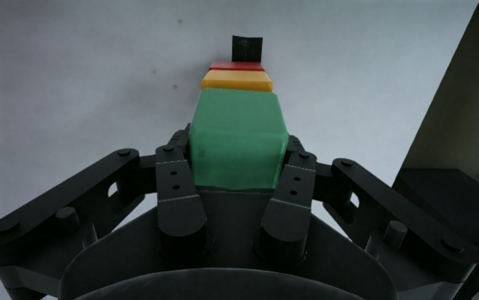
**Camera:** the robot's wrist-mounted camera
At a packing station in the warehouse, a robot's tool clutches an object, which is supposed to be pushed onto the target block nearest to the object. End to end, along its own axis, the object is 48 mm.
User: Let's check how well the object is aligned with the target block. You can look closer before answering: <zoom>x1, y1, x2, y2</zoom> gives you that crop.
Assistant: <zoom>170, 20, 330, 180</zoom>
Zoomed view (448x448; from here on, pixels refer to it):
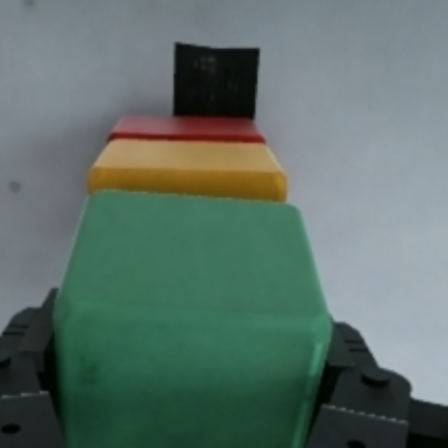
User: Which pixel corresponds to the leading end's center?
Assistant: [188, 285]
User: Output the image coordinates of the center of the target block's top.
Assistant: [186, 269]
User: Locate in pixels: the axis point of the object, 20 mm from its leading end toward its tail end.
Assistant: [187, 334]
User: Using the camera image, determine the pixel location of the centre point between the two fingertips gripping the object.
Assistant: [186, 340]
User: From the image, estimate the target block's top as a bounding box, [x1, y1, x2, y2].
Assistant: [87, 170, 288, 357]
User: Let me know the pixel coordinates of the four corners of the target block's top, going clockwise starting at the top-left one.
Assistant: [87, 170], [288, 175], [272, 357], [94, 353]
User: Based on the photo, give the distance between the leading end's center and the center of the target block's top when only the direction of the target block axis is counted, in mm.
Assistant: 5.9
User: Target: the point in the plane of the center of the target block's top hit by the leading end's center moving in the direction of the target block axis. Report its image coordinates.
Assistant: [188, 277]
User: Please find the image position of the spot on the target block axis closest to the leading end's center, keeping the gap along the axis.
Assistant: [185, 277]
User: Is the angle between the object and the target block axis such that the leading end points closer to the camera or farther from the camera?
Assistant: closer
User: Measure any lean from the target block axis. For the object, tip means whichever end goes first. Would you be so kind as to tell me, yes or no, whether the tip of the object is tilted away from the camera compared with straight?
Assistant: No
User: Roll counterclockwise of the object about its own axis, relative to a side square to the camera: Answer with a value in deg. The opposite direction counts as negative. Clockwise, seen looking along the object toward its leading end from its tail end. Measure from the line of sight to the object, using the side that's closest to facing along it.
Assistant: -3
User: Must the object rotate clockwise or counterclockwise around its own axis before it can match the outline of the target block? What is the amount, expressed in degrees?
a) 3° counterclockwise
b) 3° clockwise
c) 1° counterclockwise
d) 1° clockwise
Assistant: a
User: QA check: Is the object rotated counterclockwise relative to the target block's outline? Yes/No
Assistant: No
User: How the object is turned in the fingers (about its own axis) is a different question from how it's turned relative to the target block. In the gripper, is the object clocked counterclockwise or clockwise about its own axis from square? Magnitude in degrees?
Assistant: 2° clockwise
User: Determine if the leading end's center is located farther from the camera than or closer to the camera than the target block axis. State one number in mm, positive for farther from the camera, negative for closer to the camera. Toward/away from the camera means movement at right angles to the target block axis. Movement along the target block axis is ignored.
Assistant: +2.0
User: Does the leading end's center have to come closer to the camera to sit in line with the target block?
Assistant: yes
